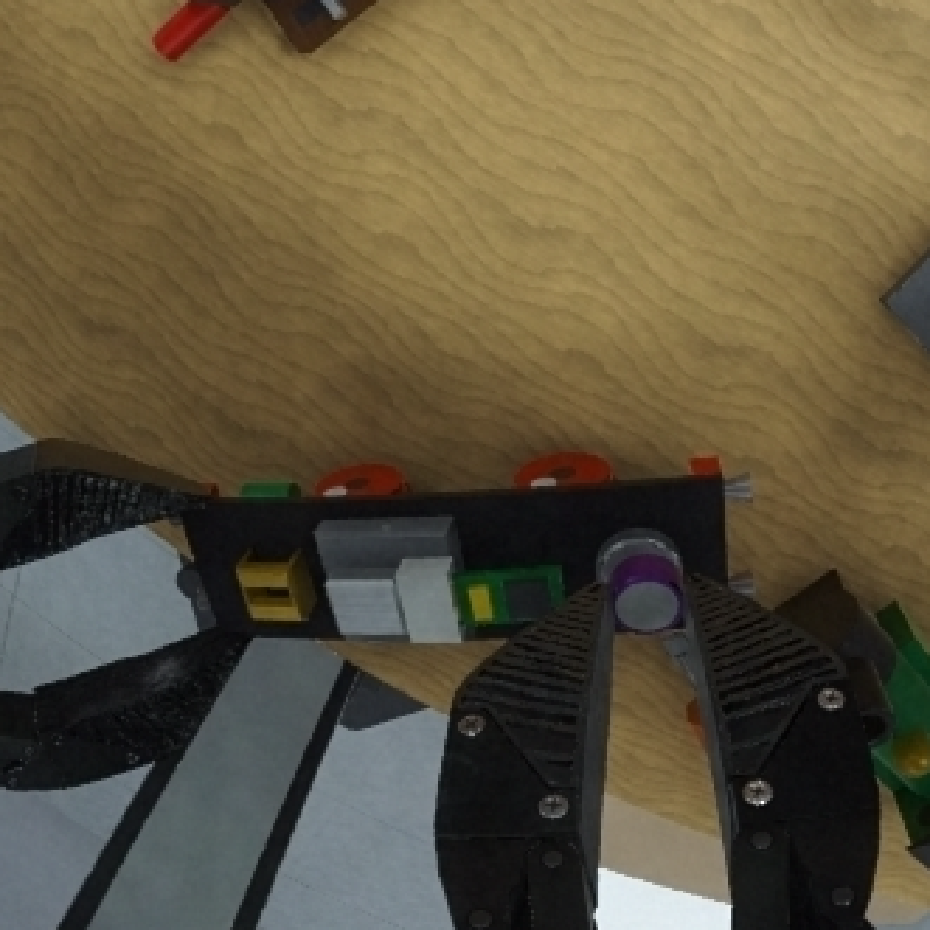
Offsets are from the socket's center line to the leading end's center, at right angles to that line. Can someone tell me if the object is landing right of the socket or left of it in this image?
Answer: It's landing right of it.

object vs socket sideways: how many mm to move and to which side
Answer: 1.6 mm, left

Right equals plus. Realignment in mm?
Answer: -1.6 mm

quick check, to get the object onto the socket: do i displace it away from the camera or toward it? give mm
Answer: away from the camera, 8.2 mm

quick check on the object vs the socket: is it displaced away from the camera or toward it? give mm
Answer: toward the camera, 8.2 mm
